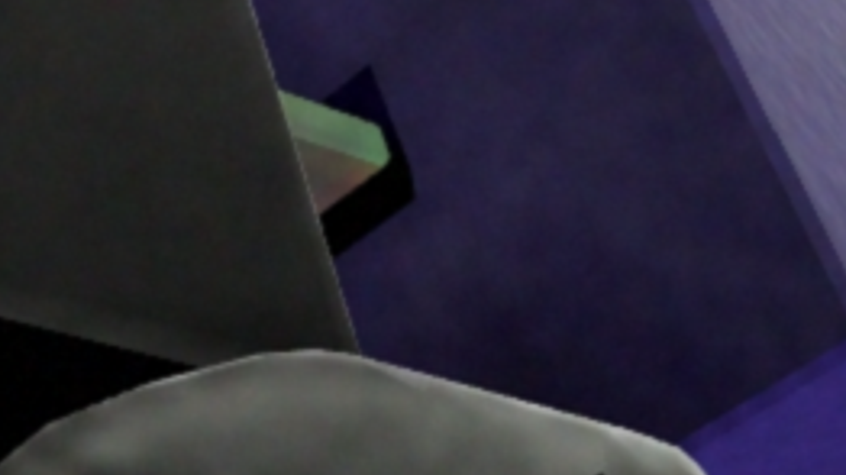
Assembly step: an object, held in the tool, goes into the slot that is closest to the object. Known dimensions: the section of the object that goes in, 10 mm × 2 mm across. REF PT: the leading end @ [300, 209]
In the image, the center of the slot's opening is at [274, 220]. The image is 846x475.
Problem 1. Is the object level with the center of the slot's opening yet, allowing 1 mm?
no
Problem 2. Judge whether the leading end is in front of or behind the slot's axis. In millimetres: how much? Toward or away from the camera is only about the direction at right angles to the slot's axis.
in front, 6 mm
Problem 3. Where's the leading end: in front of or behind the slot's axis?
in front
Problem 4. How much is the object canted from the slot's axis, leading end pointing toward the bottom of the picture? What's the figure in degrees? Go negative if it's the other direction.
0
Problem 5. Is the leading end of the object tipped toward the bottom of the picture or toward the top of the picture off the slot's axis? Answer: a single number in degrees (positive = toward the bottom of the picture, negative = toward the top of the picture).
0
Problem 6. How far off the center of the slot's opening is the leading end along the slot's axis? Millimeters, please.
5 mm
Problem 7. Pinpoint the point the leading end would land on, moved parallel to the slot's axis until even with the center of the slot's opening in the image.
[376, 233]
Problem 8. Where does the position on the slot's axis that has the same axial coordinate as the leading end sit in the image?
[198, 196]
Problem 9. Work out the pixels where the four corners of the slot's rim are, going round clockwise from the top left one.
[144, 243], [369, 63], [421, 194], [183, 370]
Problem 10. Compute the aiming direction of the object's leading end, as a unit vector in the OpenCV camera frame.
[0.74, 0.22, 0.63]
